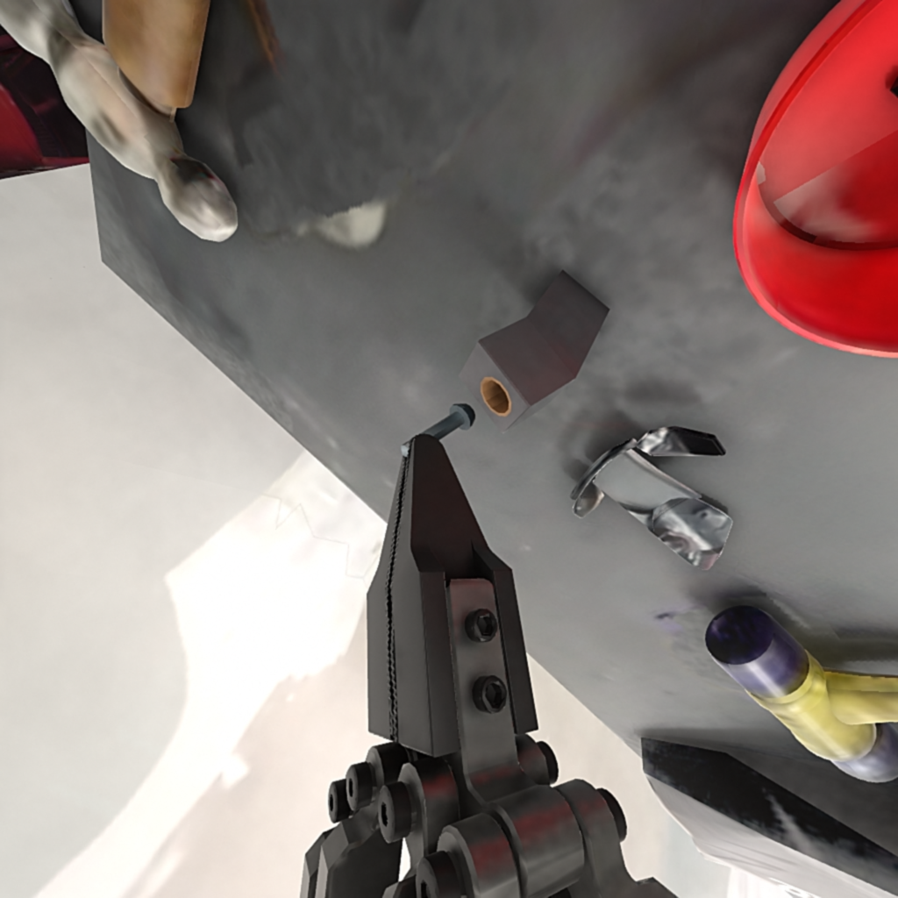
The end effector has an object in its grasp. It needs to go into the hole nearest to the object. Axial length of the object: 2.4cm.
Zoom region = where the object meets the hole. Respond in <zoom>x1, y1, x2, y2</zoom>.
<zoom>370, 330, 560, 520</zoom>
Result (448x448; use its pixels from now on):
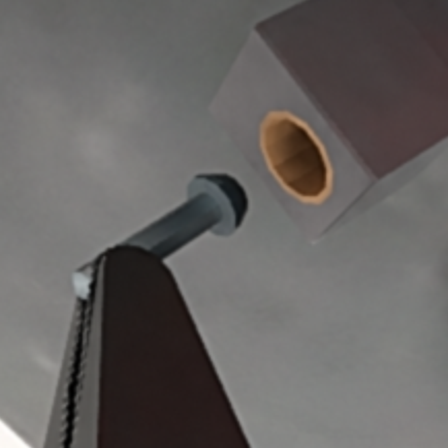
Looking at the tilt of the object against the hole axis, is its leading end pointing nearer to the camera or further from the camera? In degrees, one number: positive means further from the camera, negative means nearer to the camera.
7
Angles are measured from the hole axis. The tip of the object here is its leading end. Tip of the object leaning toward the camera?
No
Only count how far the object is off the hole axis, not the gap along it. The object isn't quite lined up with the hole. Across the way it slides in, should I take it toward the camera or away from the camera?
toward
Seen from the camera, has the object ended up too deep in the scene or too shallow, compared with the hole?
Too deep
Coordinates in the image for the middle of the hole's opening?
(295, 158)
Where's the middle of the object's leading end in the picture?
(233, 192)
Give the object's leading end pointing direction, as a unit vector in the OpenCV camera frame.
[0.69, -0.48, 0.54]
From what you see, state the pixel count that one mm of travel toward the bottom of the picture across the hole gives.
9.0
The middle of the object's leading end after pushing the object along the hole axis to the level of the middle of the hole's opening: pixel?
(271, 170)
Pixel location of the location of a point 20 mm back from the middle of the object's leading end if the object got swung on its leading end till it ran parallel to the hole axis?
(90, 275)
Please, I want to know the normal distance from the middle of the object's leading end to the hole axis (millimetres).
5.3 mm
